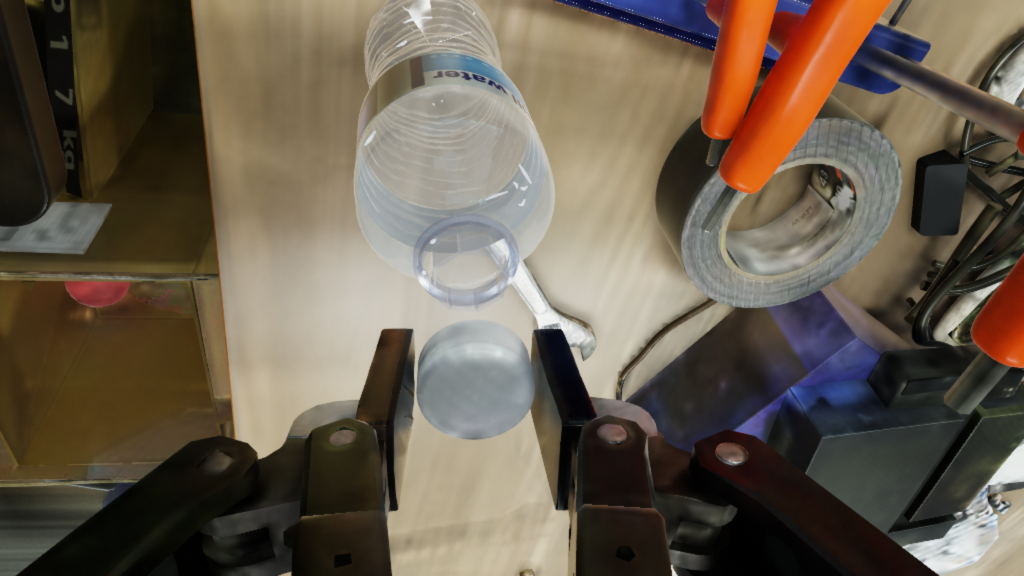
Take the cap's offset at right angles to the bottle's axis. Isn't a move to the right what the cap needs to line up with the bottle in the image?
Yes
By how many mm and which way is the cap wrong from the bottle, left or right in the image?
1.4 mm left
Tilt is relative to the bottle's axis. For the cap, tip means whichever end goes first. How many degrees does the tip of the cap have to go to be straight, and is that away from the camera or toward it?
9°, toward the camera
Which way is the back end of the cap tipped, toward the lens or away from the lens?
Toward the lens
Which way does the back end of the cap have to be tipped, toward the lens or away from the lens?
Away from the lens
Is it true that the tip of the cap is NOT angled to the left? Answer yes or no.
yes
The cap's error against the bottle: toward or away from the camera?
Away
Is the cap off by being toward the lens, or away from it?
Away from the lens, 2.2 mm.
